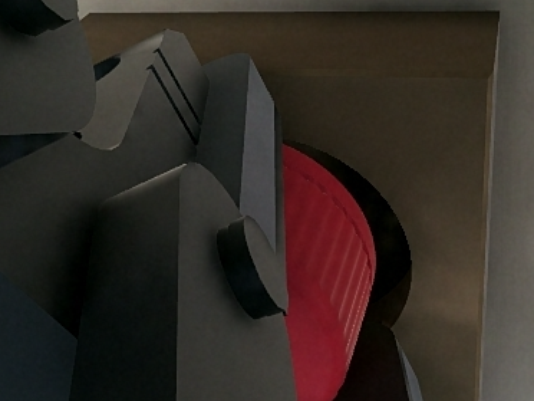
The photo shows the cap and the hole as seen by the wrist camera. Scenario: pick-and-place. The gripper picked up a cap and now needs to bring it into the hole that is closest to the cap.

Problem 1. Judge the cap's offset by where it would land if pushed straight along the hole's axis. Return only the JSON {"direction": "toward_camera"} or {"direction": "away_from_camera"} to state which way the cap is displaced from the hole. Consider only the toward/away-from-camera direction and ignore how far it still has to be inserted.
{"direction": "toward_camera"}
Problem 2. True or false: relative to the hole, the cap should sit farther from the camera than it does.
True
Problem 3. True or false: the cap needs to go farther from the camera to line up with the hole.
True
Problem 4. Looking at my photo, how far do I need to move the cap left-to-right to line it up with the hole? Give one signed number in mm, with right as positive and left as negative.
+3.6 mm
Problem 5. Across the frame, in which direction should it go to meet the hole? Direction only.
right
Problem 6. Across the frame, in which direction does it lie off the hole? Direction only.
left
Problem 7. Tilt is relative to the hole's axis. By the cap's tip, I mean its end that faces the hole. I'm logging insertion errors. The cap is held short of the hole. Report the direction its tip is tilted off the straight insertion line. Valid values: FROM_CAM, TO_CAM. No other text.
TO_CAM
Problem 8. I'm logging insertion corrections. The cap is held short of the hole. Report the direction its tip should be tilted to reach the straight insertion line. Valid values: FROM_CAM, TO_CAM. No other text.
FROM_CAM
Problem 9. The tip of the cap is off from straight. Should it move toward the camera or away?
away
